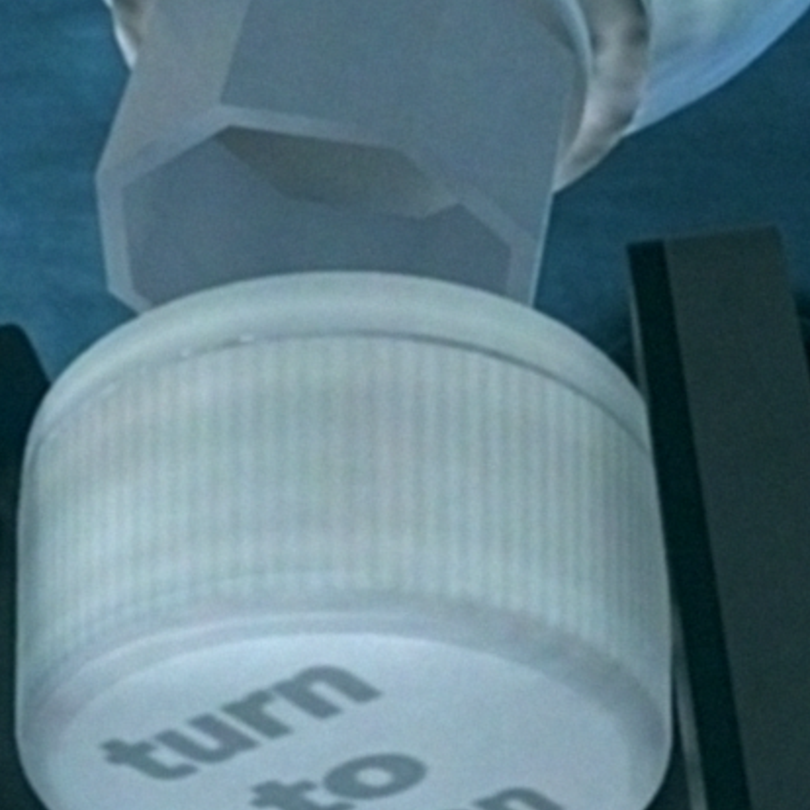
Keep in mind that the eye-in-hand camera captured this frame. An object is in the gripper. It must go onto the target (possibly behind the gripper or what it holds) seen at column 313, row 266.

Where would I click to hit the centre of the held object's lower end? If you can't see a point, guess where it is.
(338, 480)

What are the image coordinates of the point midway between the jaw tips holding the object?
(339, 492)

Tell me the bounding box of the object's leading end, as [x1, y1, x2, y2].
[25, 267, 660, 646]

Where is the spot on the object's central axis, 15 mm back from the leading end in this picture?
(338, 747)

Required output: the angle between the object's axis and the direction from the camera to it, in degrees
53 deg

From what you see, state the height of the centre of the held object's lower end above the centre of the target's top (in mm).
14.7 mm

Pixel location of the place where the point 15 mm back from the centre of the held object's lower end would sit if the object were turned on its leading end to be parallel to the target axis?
(274, 750)

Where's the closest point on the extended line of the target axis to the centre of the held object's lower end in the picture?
(255, 488)

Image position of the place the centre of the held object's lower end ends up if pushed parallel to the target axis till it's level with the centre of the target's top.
(392, 253)

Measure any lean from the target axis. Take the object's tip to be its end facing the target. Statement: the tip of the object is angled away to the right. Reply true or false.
false

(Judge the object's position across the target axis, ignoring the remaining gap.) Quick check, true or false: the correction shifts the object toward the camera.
False

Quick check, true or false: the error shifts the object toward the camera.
True

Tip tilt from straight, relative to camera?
5° away from the camera.
